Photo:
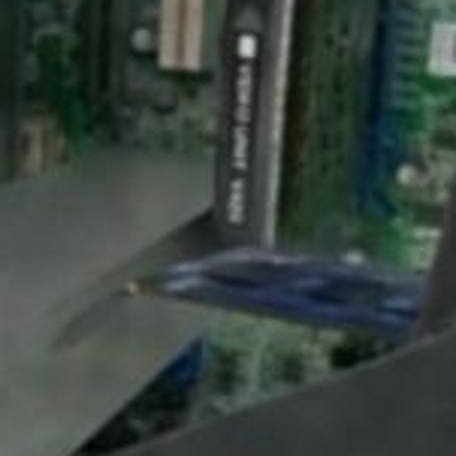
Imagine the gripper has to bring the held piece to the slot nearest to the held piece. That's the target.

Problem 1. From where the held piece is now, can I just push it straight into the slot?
Not yet. Swing the held piece's back end 3.3° up in the image and 15.8° away from the camera, pivoting on its leading end. Shift the held piece 9.3 mm down in the image and 0.7 mm toward the camera. Then push it straight in.
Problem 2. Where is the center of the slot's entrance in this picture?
(93, 318)
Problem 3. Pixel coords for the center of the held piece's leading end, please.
(192, 265)
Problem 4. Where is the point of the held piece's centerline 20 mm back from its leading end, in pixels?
(315, 288)
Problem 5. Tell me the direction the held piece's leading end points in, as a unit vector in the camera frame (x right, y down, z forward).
[-0.93, -0.16, 0.34]
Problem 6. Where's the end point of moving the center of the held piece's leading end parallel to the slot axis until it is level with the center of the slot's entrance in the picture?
(104, 254)
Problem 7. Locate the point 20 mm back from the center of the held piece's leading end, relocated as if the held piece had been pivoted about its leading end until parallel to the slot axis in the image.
(328, 283)
